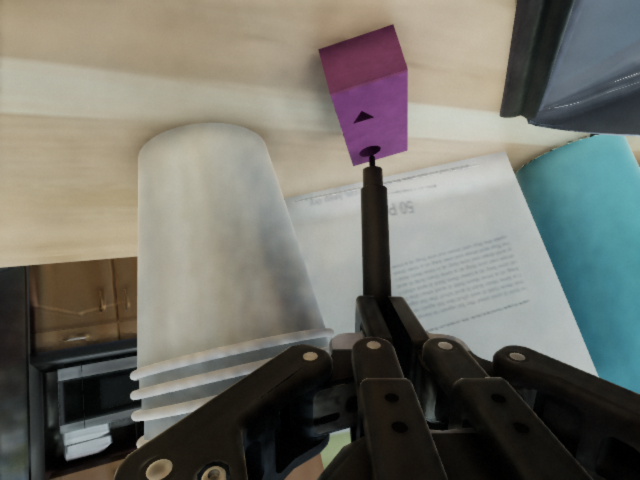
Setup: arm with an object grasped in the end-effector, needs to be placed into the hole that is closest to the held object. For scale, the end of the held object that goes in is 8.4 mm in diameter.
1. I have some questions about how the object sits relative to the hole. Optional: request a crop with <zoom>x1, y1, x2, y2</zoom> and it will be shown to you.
<zoom>330, 120, 430, 220</zoom>
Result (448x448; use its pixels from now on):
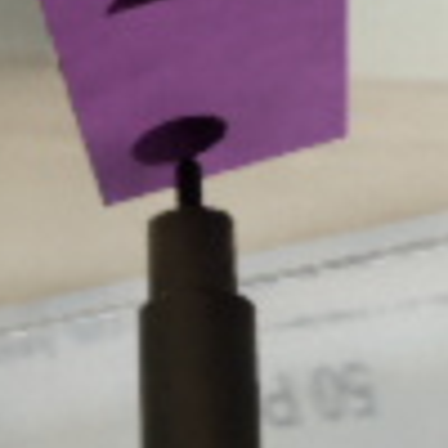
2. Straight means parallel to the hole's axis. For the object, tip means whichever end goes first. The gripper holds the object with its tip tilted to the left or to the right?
The tip is tilted to the right.
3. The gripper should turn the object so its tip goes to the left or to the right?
So the tip goes to the left.
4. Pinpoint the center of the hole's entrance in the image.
(178, 140)
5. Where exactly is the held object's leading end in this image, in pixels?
(187, 157)
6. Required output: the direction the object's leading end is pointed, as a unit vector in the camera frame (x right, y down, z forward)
[0.00, -0.97, 0.25]
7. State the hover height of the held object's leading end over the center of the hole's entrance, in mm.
1.1
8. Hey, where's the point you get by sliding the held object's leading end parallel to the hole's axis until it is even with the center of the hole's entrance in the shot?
(185, 147)
